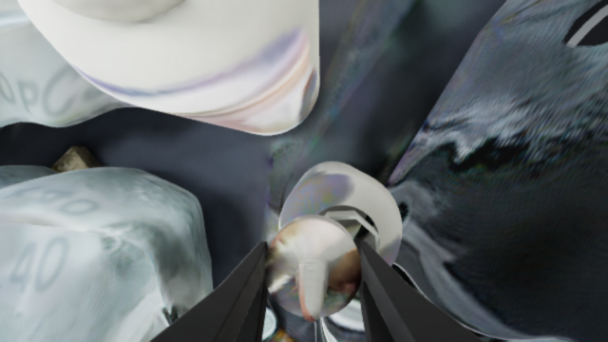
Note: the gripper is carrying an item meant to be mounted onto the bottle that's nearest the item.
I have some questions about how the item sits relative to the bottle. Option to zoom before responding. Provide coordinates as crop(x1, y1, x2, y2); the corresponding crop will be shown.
crop(210, 102, 450, 342)
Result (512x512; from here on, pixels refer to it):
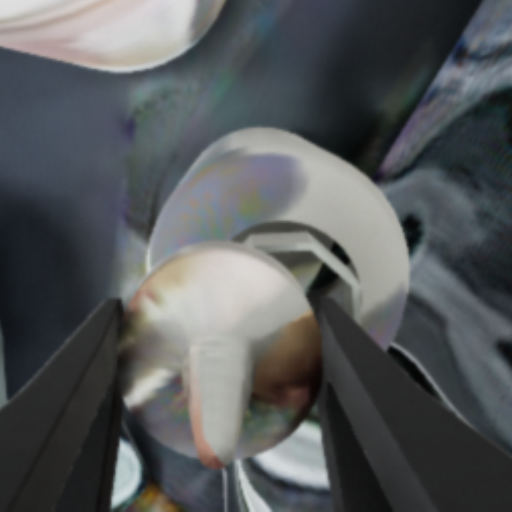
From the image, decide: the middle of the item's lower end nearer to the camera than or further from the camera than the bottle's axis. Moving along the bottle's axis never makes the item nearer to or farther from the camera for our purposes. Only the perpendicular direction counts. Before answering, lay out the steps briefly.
Leading end at (219, 332), bottle at (287, 316)
Gap along the axis ≈ 2.8 mm
Pushed straight on, it lands at (219, 326)
Its miss has a component of 5.1 px further from the camera
Scale that way ≈ 4.81 px/mm
Offset = 5.1 / 4.81 = 1.1 mm
Final answer: further
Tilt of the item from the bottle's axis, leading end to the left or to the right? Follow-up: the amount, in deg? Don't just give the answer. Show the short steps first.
Leading end at (219, 332)
30 mm back along its center line: (217, 408)
If it were straight, that would be at (214, 414)
The difference has a component of 3.2 px to the right
At about 6.82 px/mm, that's 3.2 / 6.82 = 0.5 mm
Its back end leans asin(0.5 / 30) = 1° that way, so its leading end points to the left
Final answer: left, 1°
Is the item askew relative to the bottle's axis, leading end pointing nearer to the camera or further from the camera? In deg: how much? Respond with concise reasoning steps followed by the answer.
If it were straight, the item would be seen about 23° from end-on
It's seen about 21° from end-on
Its back end leans 23 - 21 = 2° nearer to the camera, so its leading end points further from the camera
Final answer: further, 2°
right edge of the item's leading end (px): (313, 324)
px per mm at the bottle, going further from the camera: 4.8
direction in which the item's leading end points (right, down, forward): [0.04, -0.05, 1.00]
